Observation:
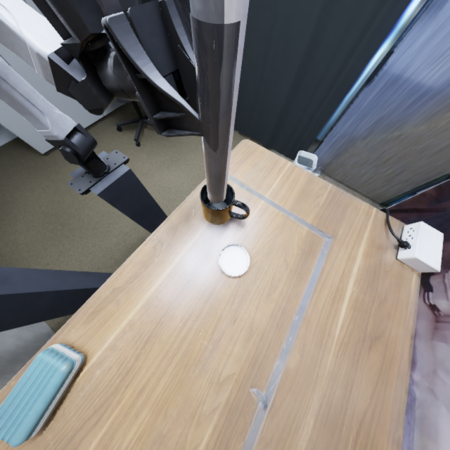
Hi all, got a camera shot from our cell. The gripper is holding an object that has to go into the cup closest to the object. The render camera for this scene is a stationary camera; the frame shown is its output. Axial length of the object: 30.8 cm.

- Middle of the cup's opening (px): (217, 194)
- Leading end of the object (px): (216, 195)
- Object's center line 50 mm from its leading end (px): (216, 183)
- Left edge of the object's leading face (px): (207, 195)
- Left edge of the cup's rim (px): (201, 193)
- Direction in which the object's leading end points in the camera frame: [-0.06, 0.36, 0.93]
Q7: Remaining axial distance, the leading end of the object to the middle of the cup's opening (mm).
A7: Unclear at this size: about 0 to 20 mm. A closer look would settle it.
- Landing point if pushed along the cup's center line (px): (216, 196)
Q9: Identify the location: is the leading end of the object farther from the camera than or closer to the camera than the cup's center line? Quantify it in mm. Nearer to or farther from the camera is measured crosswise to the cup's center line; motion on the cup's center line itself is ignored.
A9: Unclear from this view: somewhere between 12 mm closer and 2 mm farther. I'd look again from closer, or from another side.
